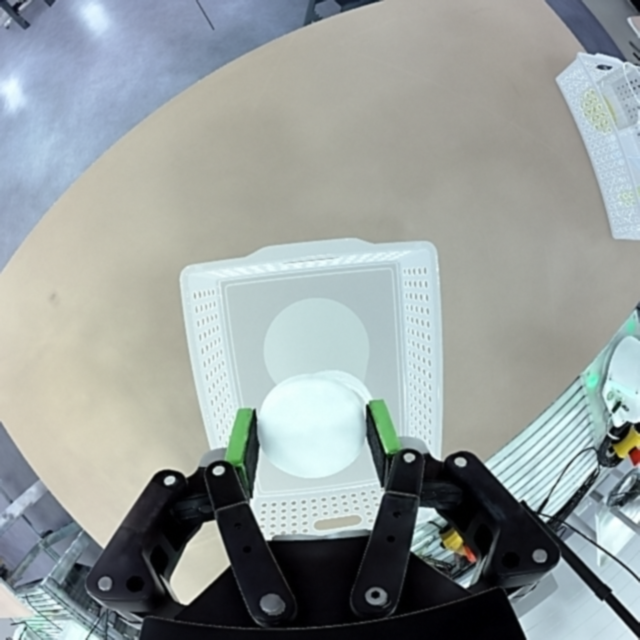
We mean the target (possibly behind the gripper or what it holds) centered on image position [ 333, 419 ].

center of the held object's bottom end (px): (311, 422)
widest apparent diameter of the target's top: 88 px
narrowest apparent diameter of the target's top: 78 px
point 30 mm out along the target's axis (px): (340, 448)
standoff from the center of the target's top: 1.1 mm
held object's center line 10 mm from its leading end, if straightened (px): (312, 431)
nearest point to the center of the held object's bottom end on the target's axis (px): (333, 420)
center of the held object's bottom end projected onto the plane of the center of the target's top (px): (311, 421)

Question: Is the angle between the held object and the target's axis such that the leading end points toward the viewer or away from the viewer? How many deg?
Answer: 0 deg

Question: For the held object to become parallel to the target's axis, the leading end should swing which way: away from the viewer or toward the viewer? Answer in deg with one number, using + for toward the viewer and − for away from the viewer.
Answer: 0

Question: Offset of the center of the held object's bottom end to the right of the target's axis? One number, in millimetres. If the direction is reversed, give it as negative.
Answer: -11.2

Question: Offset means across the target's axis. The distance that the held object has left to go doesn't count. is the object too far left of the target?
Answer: yes

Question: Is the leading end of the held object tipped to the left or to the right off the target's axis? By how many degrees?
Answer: 1 deg right
